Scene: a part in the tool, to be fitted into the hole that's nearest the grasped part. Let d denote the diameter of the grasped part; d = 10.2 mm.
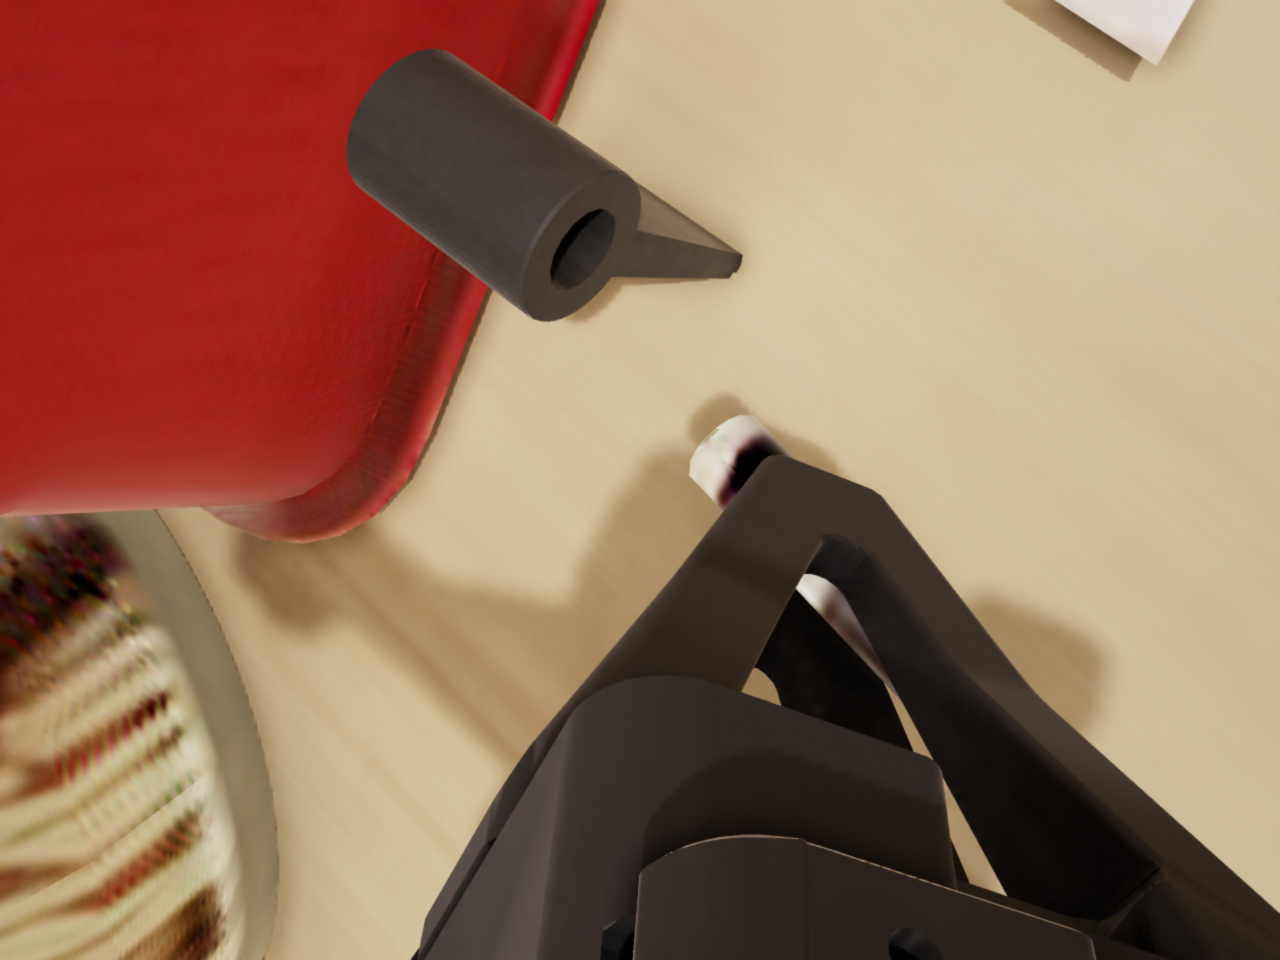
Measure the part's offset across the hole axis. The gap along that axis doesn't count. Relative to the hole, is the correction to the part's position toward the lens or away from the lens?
Away from the lens

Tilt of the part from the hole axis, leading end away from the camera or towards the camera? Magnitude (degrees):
away, 3°

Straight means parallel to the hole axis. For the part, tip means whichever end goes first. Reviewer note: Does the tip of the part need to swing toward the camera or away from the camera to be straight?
The tip needs to swing 3° toward the camera.

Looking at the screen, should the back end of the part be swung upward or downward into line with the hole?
upward
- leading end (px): (714,439)
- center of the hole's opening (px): (583,249)
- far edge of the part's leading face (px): (728,448)
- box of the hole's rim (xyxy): [550, 208, 615, 289]
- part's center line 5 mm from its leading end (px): (742,467)
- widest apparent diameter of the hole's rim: 95 px
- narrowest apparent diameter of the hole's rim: 45 px
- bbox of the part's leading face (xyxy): [681, 406, 748, 471]
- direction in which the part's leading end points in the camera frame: [-0.62, -0.68, 0.39]
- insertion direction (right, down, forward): [-0.73, -0.58, 0.37]
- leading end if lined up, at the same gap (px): (769,384)
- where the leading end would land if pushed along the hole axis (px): (529,299)
